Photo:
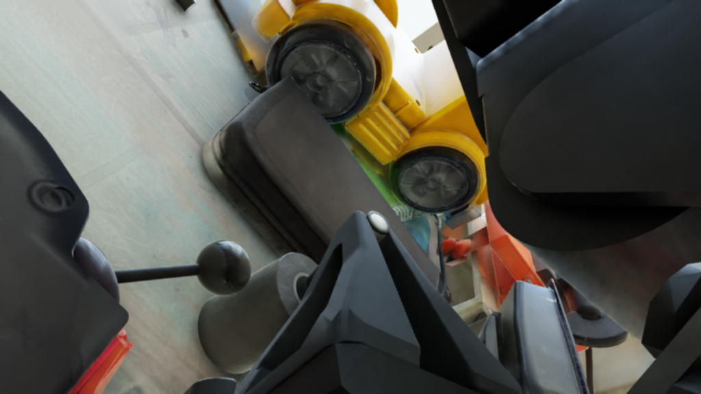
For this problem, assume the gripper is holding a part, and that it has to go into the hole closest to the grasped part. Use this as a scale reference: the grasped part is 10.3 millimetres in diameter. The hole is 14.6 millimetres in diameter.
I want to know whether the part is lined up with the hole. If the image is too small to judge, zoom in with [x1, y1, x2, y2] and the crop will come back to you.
[230, 240, 330, 340]
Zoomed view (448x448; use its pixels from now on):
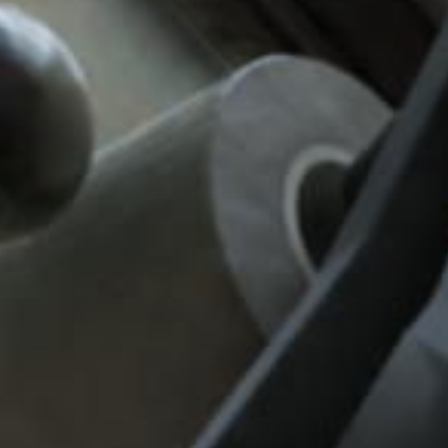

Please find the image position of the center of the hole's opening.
(352, 236)

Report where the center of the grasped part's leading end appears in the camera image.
(379, 214)

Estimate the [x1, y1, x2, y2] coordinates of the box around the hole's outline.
[295, 160, 405, 314]

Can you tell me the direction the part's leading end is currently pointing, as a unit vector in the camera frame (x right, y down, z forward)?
[-0.57, 0.64, 0.51]

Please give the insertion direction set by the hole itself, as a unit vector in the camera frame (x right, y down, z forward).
[-0.78, 0.47, 0.42]

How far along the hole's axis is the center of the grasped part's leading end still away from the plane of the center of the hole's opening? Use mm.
1.1 mm

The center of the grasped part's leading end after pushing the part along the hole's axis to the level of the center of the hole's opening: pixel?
(370, 219)

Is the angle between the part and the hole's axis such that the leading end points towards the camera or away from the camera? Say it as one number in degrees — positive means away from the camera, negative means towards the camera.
9

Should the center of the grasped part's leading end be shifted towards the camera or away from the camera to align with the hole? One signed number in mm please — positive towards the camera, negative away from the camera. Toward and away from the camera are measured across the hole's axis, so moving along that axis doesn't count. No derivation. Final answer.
3.7

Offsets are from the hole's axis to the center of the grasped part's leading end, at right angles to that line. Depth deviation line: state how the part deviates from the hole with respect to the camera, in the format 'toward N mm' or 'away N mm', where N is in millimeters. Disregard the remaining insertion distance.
away 3.7 mm

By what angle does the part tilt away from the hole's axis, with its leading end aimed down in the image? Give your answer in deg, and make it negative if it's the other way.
14

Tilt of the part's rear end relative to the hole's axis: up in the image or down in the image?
Up

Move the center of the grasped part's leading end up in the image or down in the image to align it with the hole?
Down

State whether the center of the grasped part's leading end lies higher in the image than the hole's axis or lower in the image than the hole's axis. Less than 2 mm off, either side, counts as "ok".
ok
